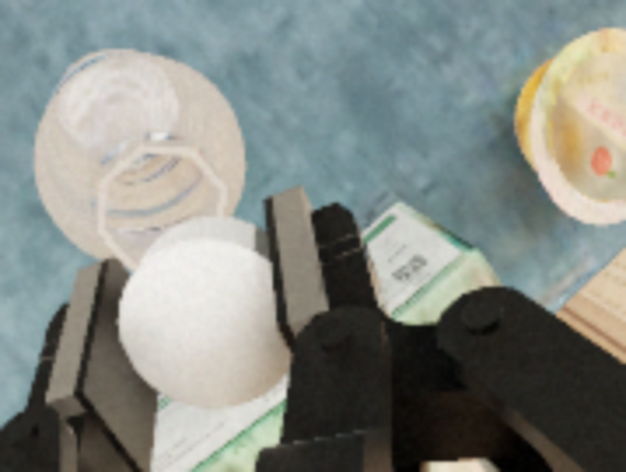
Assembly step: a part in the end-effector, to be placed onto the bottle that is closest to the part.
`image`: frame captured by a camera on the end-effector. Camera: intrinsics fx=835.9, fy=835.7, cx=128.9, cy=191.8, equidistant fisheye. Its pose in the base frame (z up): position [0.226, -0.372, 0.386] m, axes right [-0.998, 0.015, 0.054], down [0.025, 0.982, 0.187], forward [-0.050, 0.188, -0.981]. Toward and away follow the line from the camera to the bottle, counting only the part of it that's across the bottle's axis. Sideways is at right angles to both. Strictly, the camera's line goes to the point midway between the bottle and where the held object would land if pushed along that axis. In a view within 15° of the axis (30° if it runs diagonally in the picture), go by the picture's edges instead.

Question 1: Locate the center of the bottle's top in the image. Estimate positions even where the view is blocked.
(161, 210)

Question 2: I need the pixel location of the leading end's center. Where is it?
(218, 298)

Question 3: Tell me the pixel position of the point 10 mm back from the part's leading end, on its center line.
(211, 320)

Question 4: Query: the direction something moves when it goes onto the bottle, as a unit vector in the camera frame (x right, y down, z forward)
[-0.05, -0.19, 0.98]

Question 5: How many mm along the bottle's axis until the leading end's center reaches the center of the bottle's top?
Can't tell exactly when looking along the axis: probably 5 to 22 mm. A look from the side would settle it.

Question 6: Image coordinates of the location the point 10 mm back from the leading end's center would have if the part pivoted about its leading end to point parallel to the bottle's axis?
(227, 316)

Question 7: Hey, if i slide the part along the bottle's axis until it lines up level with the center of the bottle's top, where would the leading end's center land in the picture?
(211, 285)

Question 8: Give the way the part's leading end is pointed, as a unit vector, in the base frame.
[-0.27, -0.06, -0.96]

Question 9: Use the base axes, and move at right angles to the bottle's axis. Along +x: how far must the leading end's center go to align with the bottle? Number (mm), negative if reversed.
+9.2

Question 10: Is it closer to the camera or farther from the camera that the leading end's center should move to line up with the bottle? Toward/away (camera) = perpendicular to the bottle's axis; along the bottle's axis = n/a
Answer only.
closer

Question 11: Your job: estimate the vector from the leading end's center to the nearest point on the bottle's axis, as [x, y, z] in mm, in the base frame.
[9.2, -14.6, 0.0]

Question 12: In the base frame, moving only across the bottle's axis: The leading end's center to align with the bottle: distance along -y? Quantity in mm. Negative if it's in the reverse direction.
+14.6

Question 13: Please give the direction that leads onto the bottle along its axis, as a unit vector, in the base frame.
[0.00, 0.00, -1.00]

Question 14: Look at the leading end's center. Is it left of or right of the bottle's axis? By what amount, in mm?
right, 2.2 mm

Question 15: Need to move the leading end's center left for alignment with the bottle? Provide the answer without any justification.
yes
